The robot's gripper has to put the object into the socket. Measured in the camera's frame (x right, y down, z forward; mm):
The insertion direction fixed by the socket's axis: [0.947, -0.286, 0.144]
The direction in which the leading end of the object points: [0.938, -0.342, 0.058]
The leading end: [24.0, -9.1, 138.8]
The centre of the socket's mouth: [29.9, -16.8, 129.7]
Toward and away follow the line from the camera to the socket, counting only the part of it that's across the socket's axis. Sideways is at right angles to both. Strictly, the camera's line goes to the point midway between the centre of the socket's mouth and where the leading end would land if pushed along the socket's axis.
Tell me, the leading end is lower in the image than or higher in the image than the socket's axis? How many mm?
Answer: 6.0 mm lower
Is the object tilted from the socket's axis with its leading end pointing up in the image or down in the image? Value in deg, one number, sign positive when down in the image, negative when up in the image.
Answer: -3
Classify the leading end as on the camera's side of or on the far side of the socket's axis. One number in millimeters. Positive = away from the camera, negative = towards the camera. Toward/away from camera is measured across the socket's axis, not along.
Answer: 10.0
